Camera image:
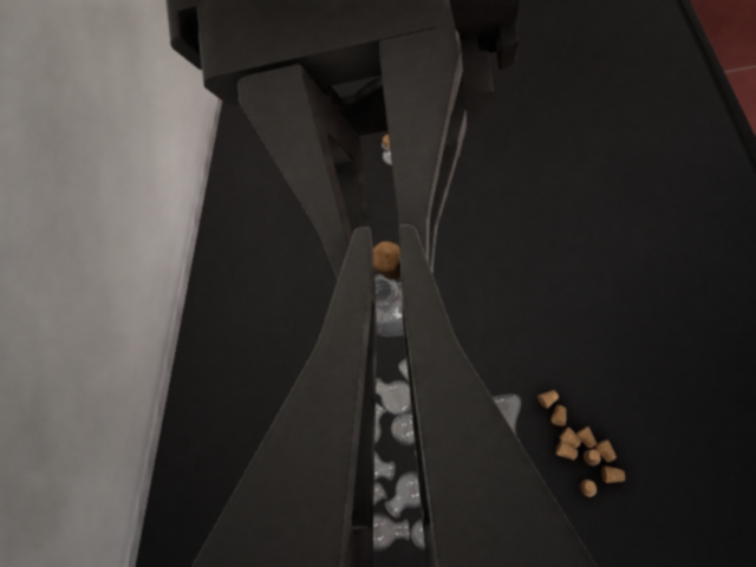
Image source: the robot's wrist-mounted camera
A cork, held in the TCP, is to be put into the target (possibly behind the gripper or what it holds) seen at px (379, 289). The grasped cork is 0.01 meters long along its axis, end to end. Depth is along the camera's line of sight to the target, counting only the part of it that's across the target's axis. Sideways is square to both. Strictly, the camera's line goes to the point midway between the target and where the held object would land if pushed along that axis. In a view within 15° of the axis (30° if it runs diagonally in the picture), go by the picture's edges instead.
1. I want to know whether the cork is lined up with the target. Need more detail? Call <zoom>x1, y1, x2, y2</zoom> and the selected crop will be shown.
<zoom>350, 230, 470, 350</zoom>
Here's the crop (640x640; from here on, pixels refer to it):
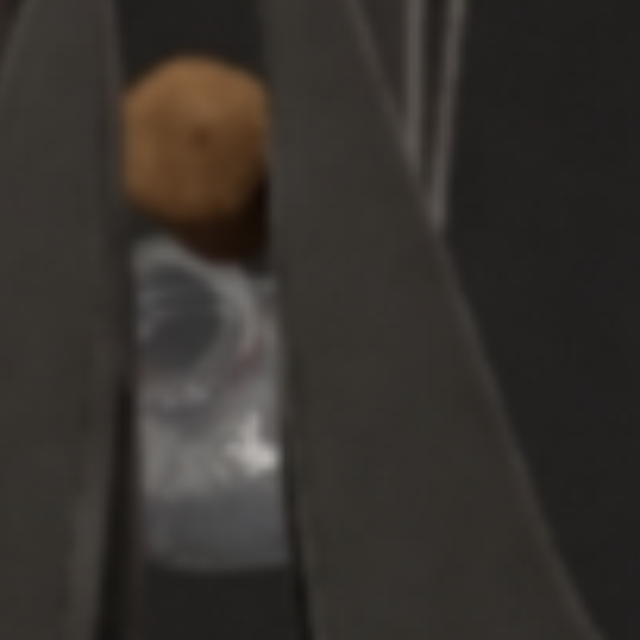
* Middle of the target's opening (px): (159,316)
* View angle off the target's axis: 30°
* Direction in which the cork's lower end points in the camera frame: [0.23, 0.32, 0.92]
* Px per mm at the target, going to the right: 18.3
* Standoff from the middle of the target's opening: 19.2 mm
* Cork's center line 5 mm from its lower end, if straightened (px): (211,165)
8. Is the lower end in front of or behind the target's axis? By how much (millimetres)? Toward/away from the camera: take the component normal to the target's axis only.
In front, 7.9 mm
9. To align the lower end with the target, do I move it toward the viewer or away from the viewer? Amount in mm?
Away, 7.9 mm
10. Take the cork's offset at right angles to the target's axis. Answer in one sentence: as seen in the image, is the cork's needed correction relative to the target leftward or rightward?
Its needed correction is leftward.
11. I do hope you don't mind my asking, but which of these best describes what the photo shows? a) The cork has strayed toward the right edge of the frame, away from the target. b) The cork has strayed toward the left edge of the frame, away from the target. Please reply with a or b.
a
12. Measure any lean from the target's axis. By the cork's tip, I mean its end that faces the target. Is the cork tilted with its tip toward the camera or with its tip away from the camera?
It's tilted 7° with its tip away from the camera.
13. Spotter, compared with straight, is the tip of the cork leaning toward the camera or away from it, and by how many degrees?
Away from the camera, 7°
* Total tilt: 8°
